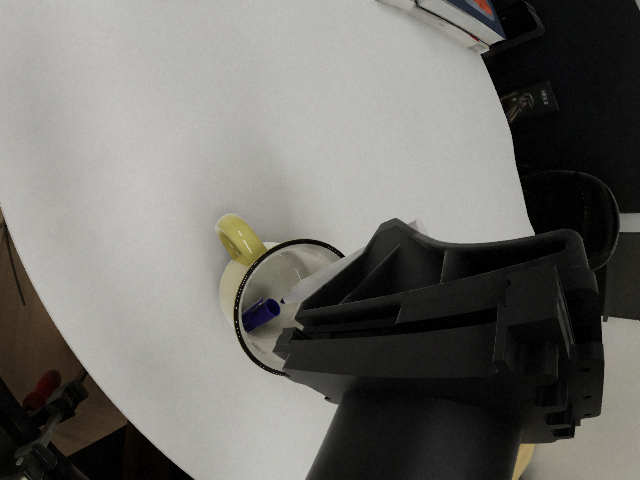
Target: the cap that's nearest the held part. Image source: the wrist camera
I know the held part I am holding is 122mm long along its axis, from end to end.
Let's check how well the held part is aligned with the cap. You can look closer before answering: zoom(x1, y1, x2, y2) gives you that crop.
zoom(230, 250, 330, 350)
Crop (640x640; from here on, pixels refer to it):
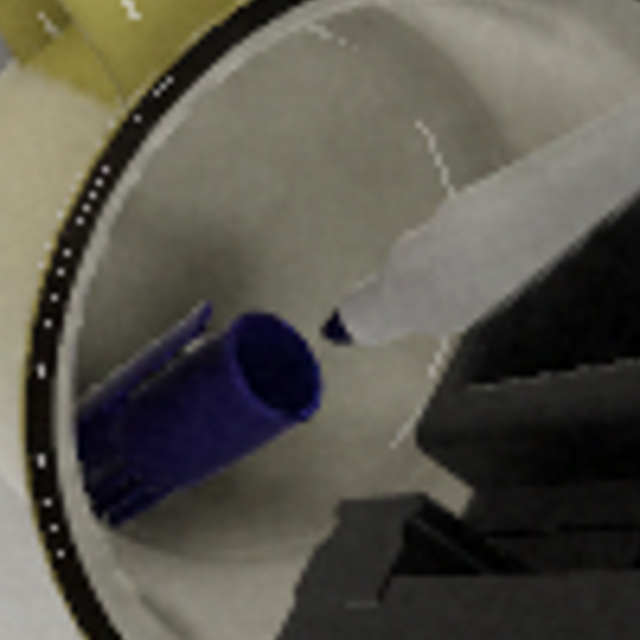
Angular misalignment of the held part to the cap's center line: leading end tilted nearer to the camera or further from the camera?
further
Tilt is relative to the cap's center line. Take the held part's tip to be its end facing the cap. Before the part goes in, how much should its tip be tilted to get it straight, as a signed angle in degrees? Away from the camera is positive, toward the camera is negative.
-8.8°
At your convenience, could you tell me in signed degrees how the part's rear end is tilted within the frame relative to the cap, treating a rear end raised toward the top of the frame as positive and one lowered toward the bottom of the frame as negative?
-5.2°
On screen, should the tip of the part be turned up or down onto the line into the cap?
down
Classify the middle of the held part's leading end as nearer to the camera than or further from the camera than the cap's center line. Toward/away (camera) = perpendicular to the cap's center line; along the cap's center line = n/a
nearer
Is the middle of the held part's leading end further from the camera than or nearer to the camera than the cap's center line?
nearer
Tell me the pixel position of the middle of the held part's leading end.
(325, 335)
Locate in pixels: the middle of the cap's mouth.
(276, 365)
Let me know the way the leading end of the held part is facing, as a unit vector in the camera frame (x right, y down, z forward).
[-0.69, 0.44, 0.58]
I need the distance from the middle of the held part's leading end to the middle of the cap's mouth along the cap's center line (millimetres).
13.1 mm
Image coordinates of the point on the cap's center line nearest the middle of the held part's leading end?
(343, 320)
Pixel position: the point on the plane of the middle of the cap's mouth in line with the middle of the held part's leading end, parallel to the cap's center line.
(258, 380)
